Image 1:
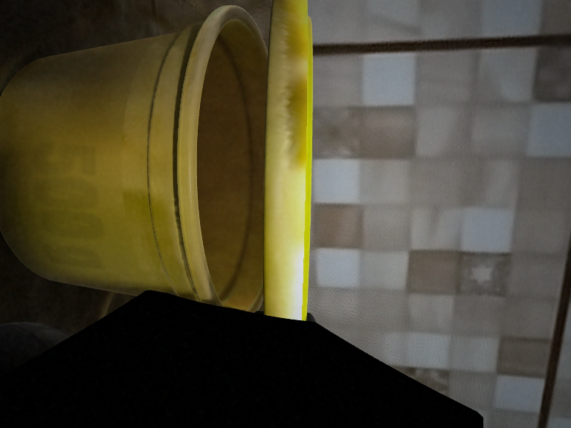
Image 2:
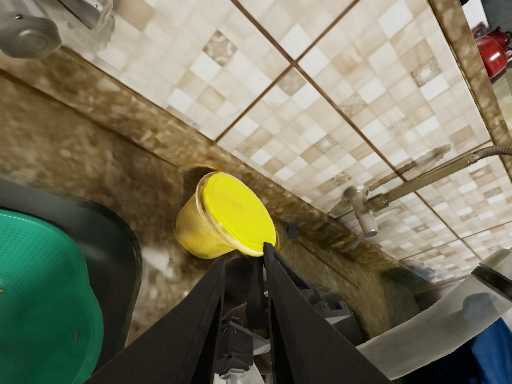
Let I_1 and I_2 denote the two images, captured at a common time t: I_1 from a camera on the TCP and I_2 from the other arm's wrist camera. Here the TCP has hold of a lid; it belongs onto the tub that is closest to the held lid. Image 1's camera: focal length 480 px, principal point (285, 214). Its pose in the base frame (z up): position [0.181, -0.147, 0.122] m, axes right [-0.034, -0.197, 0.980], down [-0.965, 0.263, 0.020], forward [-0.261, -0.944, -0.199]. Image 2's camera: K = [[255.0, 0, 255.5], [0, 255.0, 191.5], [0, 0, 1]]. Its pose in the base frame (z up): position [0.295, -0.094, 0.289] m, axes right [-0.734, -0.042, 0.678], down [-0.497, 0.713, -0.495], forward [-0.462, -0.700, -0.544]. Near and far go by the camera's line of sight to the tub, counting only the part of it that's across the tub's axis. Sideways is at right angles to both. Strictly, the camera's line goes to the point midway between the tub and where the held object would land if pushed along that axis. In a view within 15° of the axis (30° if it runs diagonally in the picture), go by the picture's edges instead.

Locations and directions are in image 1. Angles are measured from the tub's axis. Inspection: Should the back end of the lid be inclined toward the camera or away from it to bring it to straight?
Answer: The back end should be inclined 10.5° toward the camera.
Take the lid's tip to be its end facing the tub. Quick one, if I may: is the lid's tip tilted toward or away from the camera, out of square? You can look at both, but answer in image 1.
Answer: Toward
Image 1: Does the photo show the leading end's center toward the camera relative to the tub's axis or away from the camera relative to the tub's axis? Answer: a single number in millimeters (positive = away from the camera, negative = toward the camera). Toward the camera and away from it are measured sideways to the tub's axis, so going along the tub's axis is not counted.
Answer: -18.4
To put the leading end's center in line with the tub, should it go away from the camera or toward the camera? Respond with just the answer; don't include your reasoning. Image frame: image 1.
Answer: away
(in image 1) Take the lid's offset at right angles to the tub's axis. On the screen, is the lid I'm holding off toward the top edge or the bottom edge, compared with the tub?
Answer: bottom
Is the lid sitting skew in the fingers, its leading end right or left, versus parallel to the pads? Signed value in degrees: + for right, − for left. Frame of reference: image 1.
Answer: -89.6
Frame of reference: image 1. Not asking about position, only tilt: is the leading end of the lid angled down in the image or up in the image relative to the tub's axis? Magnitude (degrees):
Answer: up, 0.8°
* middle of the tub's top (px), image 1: (251, 171)
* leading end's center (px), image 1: (274, 184)
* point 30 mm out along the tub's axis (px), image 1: (332, 172)
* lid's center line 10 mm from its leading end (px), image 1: (305, 184)
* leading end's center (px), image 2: (239, 214)
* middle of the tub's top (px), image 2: (234, 207)
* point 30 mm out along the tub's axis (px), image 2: (249, 196)
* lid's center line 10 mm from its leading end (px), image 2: (244, 209)
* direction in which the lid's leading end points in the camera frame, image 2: [-0.71, 0.59, 0.39]
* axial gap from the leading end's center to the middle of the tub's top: 13.0 mm
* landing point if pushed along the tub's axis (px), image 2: (232, 218)
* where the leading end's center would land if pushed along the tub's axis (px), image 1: (236, 183)
